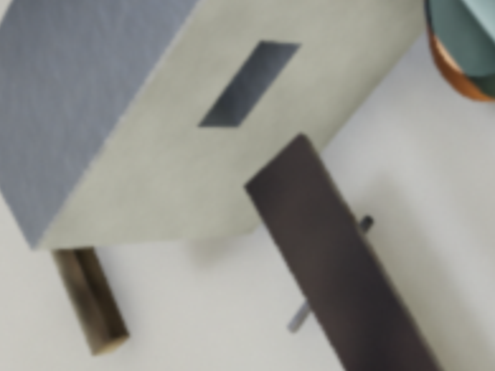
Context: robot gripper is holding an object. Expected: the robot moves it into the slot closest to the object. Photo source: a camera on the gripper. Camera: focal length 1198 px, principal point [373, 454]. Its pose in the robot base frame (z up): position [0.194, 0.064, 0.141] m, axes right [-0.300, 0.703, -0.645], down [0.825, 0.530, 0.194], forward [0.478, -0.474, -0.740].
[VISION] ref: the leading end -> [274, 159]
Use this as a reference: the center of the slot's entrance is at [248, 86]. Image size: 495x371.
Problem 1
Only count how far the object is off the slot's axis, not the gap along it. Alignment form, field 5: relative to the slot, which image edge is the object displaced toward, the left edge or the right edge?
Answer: Left edge
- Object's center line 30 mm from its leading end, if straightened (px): [387, 350]
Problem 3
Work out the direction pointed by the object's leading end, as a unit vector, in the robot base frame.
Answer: [-0.45, -0.89, -0.03]
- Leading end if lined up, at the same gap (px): [286, 149]
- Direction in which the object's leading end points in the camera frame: [-0.48, -0.85, 0.23]
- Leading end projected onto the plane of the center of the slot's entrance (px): [236, 96]
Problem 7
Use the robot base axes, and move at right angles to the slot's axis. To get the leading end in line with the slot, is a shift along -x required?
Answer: Yes
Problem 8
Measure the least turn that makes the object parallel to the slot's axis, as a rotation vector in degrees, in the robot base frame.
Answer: [-1, 1, 0]
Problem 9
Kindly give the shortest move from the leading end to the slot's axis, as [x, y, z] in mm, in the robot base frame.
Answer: [-1.7, 0.9, -0.8]
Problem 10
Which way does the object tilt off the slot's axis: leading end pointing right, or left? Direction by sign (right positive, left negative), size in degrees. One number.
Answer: 0.7
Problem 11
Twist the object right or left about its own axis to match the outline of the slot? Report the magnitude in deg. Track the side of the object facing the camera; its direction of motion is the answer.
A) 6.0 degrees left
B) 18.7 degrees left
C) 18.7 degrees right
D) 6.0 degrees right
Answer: B
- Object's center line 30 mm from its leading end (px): [384, 350]
